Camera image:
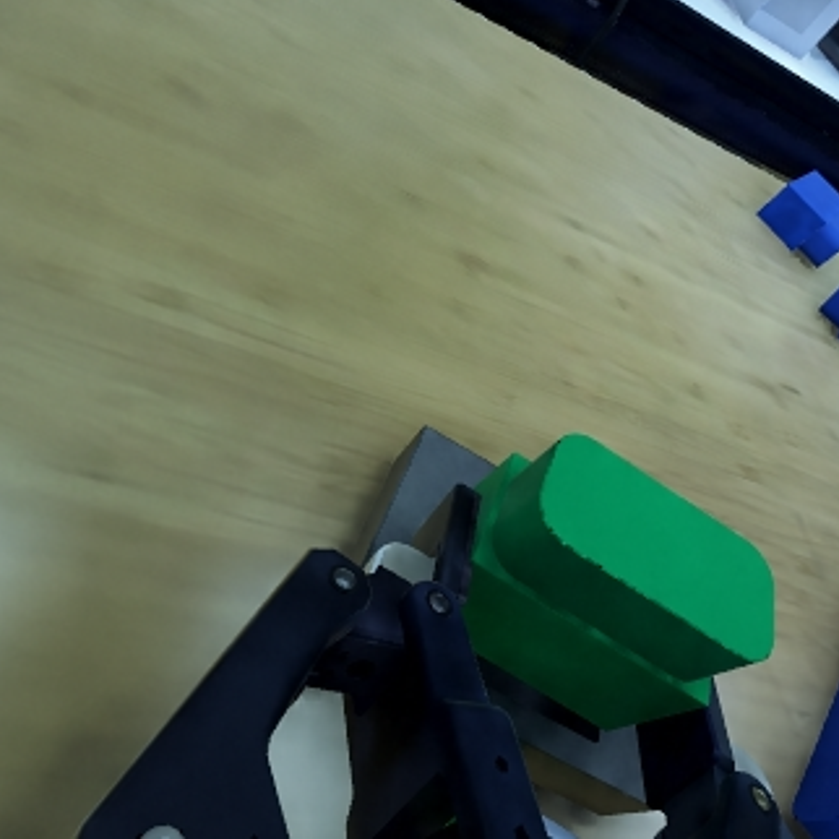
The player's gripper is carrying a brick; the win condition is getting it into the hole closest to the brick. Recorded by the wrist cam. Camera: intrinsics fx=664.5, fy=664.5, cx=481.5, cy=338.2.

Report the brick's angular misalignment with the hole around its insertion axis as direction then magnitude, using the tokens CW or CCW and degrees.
CW 3
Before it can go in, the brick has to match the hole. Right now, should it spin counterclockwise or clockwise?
counterclockwise
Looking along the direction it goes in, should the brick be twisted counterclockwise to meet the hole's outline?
Yes.
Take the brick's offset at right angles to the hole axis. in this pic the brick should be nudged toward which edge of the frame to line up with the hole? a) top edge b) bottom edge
b
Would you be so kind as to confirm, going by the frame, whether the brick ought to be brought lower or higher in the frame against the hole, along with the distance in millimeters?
Lower, 2.0 mm
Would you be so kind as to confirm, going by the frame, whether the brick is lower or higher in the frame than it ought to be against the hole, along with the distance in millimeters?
Higher, 2.0 mm
